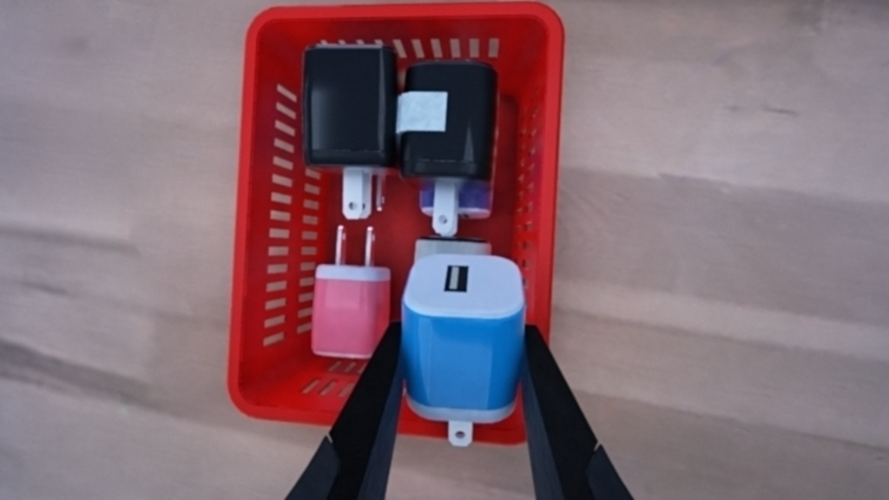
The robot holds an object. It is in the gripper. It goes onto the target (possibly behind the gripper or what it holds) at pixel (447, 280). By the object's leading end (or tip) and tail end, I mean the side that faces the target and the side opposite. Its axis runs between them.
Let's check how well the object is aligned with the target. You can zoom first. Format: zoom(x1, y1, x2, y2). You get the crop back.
zoom(340, 170, 570, 400)
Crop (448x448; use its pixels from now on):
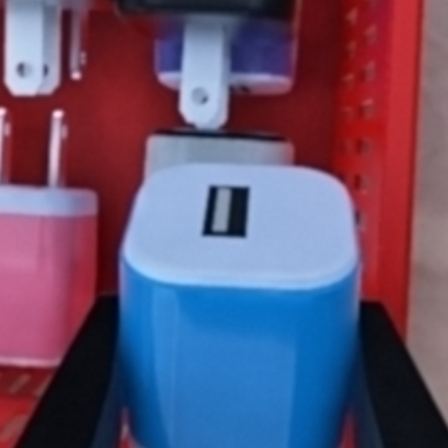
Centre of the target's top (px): (209, 215)
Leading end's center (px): (244, 256)
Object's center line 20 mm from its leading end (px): (238, 340)
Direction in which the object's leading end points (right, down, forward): [0.08, -0.47, 0.88]
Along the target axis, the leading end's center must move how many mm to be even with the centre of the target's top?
Can't tell exactly from nearly end-on: about 25 to 44 mm. A look from the side would help.
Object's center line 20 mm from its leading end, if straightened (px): (229, 270)
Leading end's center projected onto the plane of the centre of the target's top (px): (262, 238)
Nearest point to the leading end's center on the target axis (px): (178, 227)
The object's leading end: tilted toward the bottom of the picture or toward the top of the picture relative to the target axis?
Up
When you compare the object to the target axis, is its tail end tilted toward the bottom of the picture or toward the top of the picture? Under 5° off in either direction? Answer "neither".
Down
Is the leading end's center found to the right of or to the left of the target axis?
Right
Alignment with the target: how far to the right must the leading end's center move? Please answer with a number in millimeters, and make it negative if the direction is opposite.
-10
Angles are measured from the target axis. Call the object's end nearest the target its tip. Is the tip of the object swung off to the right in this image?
No.
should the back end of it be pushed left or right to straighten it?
left
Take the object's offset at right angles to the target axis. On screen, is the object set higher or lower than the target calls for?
lower
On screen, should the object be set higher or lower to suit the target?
higher
